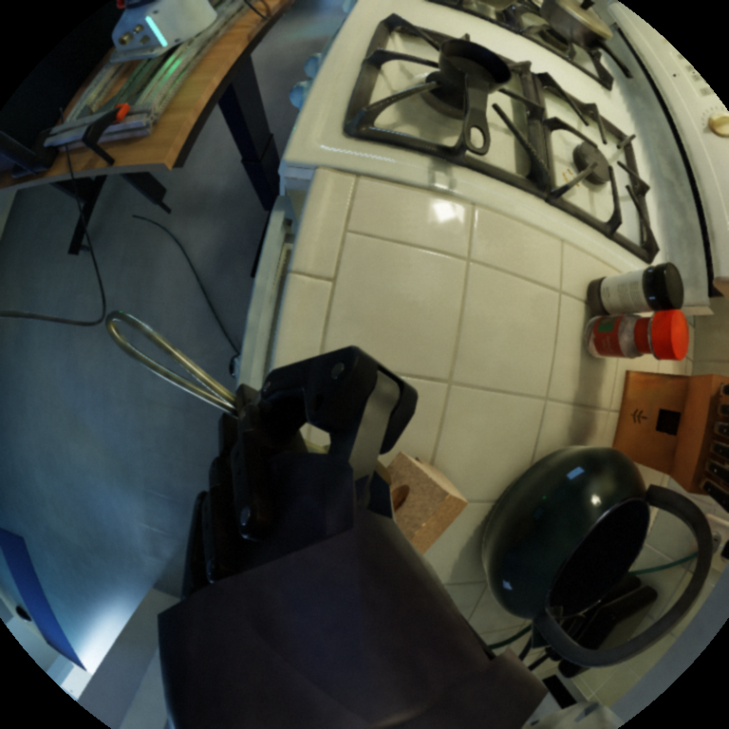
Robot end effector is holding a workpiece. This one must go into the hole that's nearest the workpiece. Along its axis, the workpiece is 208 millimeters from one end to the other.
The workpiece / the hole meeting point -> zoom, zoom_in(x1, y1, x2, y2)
zoom_in(250, 420, 420, 590)
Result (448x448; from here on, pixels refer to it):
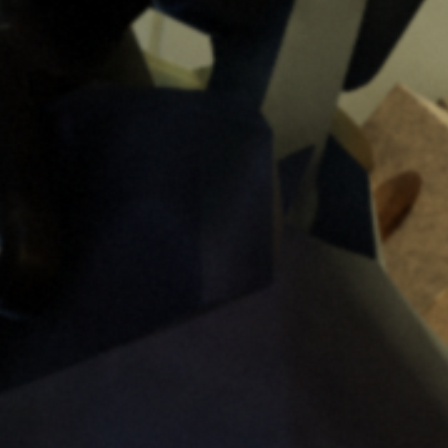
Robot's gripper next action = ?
Swing the workpiece's rear end 3° toward the bottom of the picture and 20° toward the viewer, pivoting on its leading end. Move the workpiece 8 mm toward the bottom of the picture and 3 mm toward the viewer. Then push it straight in.
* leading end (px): (367, 183)
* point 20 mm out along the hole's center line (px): (331, 204)
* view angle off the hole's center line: 34°
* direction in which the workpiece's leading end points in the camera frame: [0.78, 0.54, 0.32]
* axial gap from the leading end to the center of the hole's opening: 5 mm
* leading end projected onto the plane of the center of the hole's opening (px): (378, 188)
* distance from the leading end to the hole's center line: 9 mm
